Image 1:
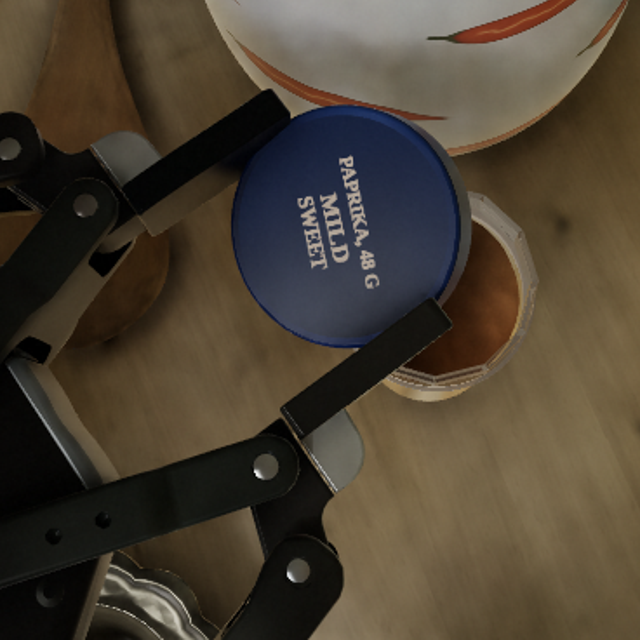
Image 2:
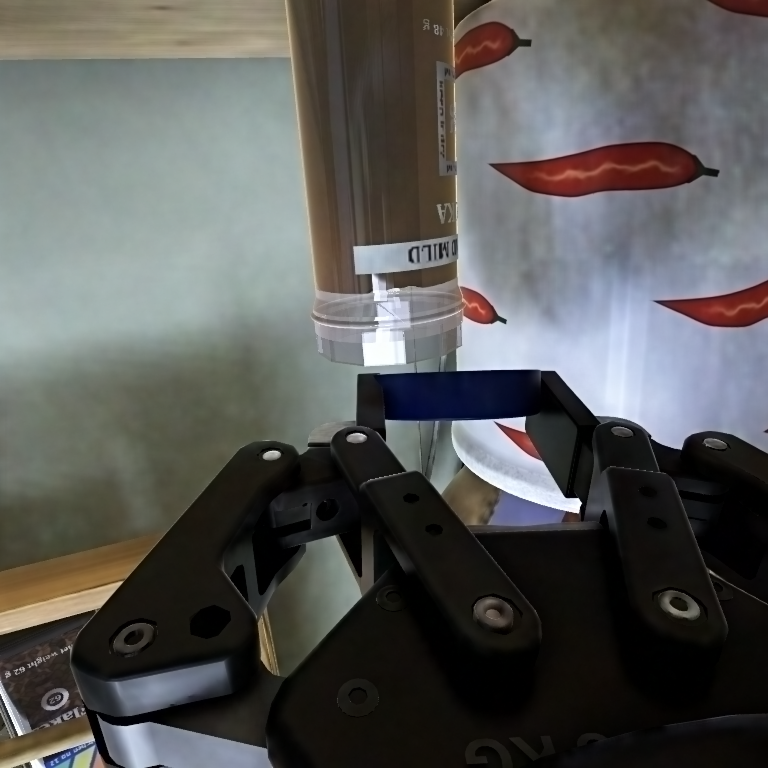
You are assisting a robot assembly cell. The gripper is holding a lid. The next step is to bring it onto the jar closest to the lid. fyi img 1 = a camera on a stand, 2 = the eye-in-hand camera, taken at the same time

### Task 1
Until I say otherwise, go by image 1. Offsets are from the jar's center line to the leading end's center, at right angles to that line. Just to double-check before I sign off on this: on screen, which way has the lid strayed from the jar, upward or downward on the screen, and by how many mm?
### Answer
Upward, 11.0 mm
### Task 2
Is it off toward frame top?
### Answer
Yes
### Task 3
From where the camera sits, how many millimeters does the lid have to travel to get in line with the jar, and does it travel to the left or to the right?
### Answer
16.4 mm, to the right
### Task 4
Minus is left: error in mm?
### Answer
-16.4 mm
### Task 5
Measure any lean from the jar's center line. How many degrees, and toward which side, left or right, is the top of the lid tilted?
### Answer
13 degrees, left
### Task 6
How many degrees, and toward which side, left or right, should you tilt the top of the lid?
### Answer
13 degrees, right
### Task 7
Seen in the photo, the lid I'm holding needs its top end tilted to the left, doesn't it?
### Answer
No
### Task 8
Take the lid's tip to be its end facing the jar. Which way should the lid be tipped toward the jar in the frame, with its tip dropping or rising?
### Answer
dropping
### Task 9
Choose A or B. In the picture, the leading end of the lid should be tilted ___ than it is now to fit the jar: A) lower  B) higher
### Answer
A
